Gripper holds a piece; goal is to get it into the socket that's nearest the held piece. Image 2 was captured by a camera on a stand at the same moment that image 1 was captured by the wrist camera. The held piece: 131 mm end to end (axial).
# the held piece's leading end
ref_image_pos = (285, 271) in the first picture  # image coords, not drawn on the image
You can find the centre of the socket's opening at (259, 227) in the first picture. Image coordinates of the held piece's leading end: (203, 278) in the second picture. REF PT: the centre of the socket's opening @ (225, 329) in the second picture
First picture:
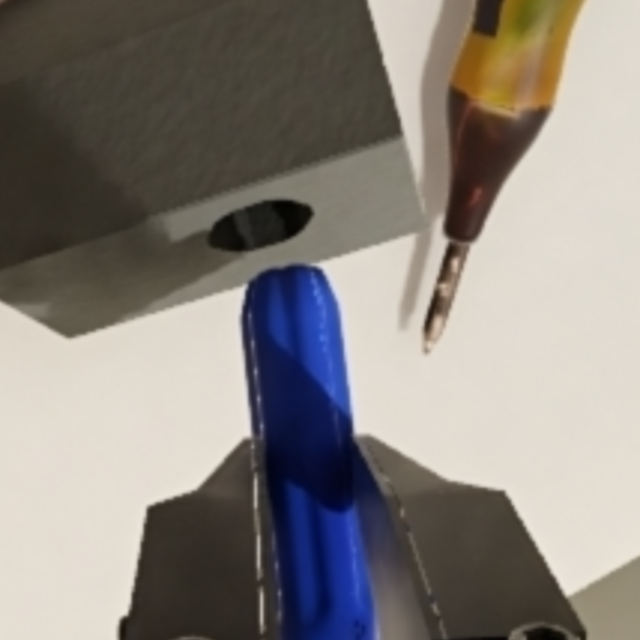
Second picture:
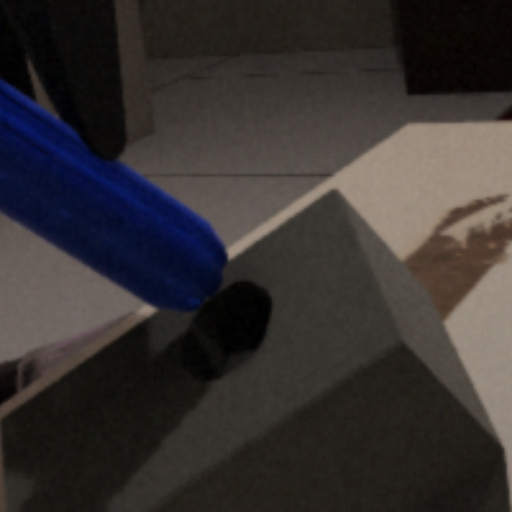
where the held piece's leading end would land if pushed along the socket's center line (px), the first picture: (272, 217)
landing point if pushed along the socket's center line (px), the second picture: (237, 311)
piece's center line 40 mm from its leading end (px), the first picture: (317, 554)
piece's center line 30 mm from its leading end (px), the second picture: (52, 179)
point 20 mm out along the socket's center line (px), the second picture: (142, 249)
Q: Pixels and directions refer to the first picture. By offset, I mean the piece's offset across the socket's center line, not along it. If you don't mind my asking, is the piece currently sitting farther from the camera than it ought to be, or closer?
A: closer
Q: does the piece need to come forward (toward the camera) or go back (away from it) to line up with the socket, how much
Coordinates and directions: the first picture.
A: back, 2 mm
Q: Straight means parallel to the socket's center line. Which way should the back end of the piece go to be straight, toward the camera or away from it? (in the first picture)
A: Toward the camera, by 6°.
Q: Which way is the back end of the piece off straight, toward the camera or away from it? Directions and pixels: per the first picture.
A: Away from the camera, by 6°.
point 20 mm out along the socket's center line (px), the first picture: (289, 355)
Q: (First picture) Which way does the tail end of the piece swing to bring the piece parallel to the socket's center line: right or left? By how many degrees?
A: right, 7 degrees
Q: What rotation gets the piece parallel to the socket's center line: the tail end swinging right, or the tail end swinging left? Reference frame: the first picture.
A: right
